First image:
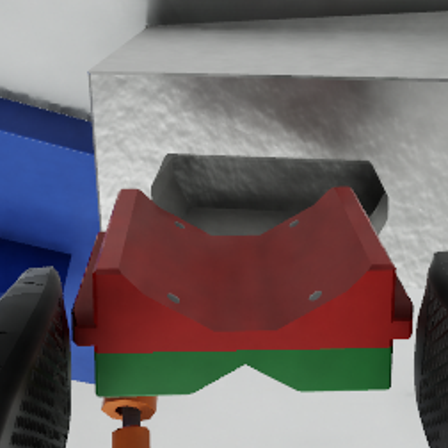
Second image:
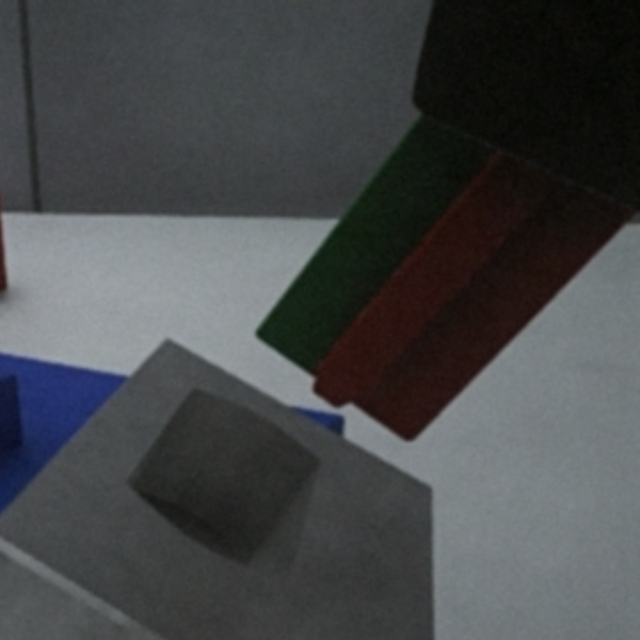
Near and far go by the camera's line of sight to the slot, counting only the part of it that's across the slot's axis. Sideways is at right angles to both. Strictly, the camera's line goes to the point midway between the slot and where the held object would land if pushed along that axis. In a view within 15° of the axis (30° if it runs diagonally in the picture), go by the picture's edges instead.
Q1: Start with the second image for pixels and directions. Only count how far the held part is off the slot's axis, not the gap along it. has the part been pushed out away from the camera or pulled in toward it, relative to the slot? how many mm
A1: pushed out away from the camera, 2.4 mm

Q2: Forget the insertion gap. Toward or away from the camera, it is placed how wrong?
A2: Too far away from the camera

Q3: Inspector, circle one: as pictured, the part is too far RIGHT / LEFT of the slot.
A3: Right

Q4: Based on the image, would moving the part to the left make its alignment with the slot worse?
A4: No

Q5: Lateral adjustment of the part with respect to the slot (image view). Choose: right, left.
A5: Left

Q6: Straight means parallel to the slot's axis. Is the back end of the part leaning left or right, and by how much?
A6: Right, 5.6°

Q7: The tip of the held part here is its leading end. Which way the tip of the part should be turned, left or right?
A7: It should be turned to the right.

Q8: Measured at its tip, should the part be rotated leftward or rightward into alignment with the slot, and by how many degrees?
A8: Rightward, 5.6°

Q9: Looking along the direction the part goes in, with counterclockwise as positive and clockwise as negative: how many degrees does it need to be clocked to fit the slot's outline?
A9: 1.8°

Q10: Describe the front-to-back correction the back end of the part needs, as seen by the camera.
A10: Leaning away from the camera

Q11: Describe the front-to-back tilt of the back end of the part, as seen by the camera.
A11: Leaning toward the camera
